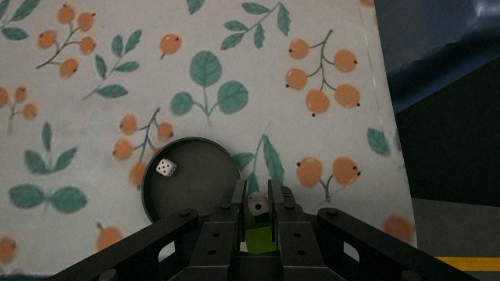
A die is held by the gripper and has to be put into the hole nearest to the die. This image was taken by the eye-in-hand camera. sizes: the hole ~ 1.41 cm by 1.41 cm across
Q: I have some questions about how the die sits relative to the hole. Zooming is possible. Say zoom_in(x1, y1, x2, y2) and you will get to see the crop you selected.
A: zoom_in(210, 150, 310, 250)
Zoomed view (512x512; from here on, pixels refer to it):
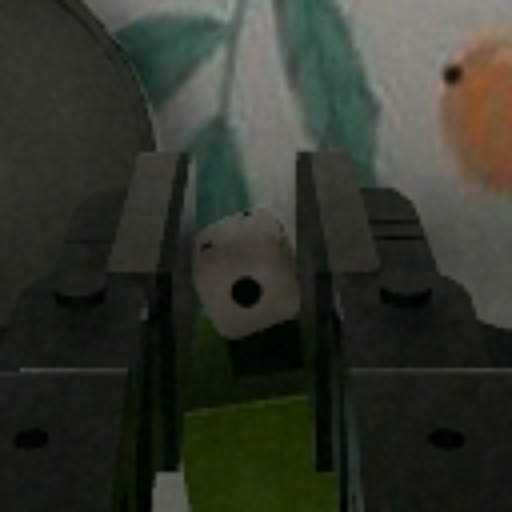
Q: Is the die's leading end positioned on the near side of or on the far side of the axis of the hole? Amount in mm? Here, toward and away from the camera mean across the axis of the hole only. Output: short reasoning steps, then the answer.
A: Leading end at [266, 312], hole at [280, 345]
Gap along the axis ≈ 3.8 mm
Pushed straight in, it lands at [270, 340]
Its miss has a component of 6.1 px to the far side
Scale that way ≈ 3.58 px/mm
Offset = 6.1 / 3.58 = 1.7 mm
Answer: Far side, 1.7 mm
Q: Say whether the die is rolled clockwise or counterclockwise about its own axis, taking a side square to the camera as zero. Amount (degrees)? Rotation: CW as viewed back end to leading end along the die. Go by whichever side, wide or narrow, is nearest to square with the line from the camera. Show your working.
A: Across its leading end, its midline runs from [225, 329] to [307, 295]
Square to the camera, that would run from [225, 333] to [306, 292]
So it's rolled about 11° clockwise
Answer: Clockwise, 11°
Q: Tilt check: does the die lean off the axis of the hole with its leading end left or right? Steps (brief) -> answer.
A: Leading end at [266, 312]
10 mm back along its center line: [233, 244]
If it were straight, that would be at [253, 238]
The difference has a component of 20.3 px left
At about 7.89 px/mm, that's 20.3 / 7.89 = 2.6 mm
Its back end leans asin(2.6 / 10) = 15° that way, so its leading end points right
Answer: Right
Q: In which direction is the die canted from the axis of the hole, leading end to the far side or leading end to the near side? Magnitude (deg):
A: 0°
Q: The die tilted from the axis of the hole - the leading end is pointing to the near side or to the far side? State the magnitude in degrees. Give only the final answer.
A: 0°
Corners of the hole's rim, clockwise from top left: [226, 328], [331, 313], [340, 363], [225, 380]
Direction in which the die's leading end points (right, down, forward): [0.41, 0.90, 0.13]
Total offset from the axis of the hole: 2.1 mm
